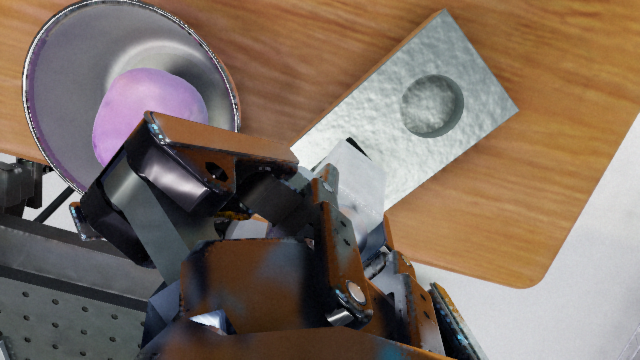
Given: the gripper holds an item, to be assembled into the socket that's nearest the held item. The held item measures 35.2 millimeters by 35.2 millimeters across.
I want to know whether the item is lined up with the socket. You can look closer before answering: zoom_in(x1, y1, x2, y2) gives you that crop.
zoom_in(270, 110, 430, 270)
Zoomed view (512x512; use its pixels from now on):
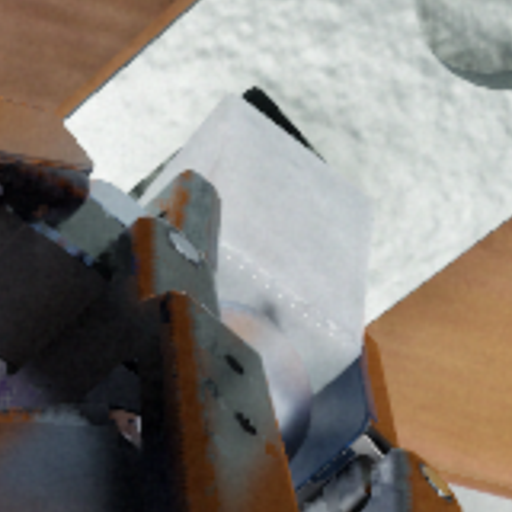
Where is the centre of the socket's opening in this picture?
[245, 212]
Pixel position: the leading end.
[245, 214]
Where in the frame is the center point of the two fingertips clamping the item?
[235, 300]
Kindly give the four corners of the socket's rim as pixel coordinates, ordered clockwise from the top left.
[113, 203], [256, 82], [378, 221], [235, 333]
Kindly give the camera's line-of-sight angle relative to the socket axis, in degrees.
19°
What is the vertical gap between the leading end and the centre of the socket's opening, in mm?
3 mm
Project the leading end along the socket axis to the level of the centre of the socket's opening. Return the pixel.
[245, 208]
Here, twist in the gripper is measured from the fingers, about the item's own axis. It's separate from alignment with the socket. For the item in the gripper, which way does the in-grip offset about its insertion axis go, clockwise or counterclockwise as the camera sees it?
counterclockwise
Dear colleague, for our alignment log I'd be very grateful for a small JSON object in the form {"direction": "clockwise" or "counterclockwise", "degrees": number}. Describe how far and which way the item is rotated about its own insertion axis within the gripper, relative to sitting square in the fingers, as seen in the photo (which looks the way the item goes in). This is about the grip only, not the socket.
{"direction": "counterclockwise", "degrees": 6}
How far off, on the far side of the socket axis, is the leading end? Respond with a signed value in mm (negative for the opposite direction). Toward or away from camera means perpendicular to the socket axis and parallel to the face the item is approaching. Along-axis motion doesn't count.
-1
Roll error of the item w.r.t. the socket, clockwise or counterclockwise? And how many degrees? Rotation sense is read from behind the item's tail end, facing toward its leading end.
counterclockwise, 11°
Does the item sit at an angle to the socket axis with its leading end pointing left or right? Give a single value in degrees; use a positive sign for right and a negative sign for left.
5
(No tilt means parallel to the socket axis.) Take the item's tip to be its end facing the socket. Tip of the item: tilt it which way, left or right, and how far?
5° to the left
